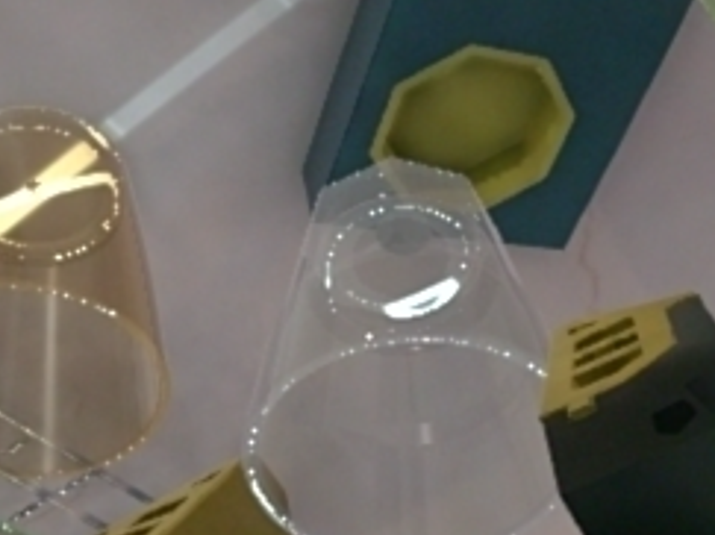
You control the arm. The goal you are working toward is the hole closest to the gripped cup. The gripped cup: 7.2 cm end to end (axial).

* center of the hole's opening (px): (474, 134)
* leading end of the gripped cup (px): (399, 241)
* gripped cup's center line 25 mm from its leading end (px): (404, 306)
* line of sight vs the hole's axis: 40 degrees
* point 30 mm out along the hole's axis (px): (505, 204)
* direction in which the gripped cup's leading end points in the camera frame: [-0.02, -0.47, 0.88]
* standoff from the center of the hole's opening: 39.5 mm
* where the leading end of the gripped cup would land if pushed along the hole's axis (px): (368, 143)
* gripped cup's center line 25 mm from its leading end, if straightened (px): (422, 316)
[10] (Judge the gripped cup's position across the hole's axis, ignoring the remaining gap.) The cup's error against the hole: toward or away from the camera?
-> Toward
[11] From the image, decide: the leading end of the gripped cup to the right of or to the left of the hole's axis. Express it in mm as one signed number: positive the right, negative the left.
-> -27.6
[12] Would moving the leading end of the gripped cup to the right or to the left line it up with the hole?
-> right
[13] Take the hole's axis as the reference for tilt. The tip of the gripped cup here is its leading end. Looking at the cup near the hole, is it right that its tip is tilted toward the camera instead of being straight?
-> No
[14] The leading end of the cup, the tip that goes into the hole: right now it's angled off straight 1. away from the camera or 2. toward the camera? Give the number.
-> 1
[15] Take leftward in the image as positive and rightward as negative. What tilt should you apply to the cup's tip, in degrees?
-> 6°
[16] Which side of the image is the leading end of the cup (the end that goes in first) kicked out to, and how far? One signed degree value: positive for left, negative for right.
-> -6°
